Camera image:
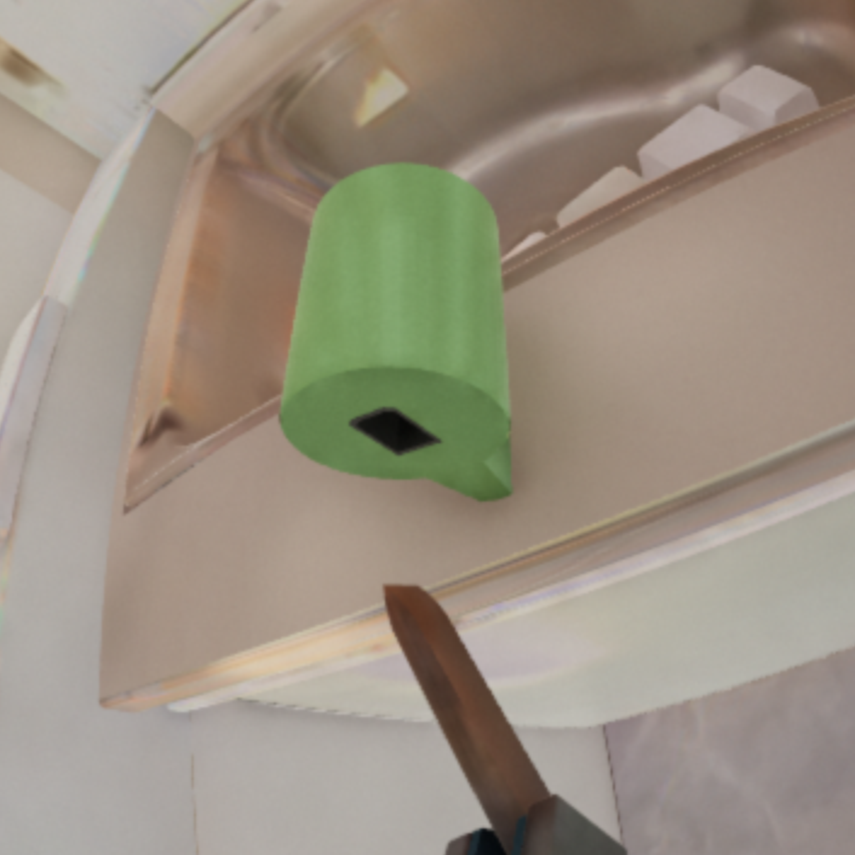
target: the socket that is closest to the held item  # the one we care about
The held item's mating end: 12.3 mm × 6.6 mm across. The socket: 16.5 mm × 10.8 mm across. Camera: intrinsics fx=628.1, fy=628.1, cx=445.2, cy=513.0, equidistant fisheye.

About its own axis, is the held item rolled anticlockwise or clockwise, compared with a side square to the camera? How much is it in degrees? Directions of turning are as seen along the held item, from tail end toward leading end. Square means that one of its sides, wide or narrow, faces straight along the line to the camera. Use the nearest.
30° anticlockwise

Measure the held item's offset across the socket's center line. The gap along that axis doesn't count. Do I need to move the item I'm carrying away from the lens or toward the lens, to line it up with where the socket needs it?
I need to move it away from the lens.

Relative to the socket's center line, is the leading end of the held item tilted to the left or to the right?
Left

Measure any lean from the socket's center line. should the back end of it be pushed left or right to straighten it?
left

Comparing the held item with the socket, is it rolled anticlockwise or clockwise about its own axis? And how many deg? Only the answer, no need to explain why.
0°

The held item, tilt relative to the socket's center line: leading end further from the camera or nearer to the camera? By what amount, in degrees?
5° further

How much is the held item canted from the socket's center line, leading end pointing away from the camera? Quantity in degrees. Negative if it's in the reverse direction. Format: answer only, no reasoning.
5
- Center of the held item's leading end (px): (399, 584)
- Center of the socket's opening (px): (394, 431)
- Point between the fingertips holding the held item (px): (535, 850)
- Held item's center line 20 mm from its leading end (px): (449, 680)
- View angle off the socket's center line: 61°
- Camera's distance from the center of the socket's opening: 14.1 cm
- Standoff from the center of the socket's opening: 38.2 mm
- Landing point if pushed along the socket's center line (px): (404, 406)
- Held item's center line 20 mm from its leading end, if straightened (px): (397, 693)
